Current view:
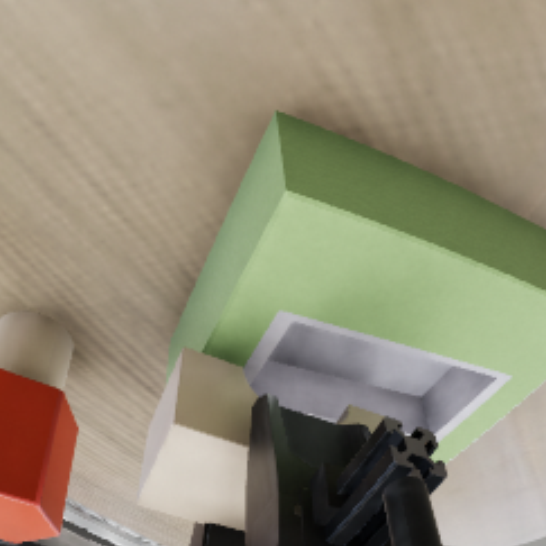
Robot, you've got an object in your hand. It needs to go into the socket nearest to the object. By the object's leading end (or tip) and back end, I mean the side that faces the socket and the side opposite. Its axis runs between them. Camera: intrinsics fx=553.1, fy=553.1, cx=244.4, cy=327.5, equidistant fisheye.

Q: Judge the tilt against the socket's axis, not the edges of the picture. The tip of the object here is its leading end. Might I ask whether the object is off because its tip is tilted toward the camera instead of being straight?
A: No

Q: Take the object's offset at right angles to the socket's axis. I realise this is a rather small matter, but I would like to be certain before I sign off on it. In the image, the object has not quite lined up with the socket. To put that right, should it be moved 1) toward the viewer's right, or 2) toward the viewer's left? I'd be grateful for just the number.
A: 1

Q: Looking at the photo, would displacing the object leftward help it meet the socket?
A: No

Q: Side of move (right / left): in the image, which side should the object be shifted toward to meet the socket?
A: Right

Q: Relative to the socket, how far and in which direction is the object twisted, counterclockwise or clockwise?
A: It's twisted 2° clockwise.

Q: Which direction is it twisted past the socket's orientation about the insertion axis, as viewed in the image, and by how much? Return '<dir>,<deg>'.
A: clockwise,2

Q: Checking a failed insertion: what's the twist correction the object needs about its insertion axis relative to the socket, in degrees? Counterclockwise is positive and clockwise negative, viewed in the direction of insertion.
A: 2°
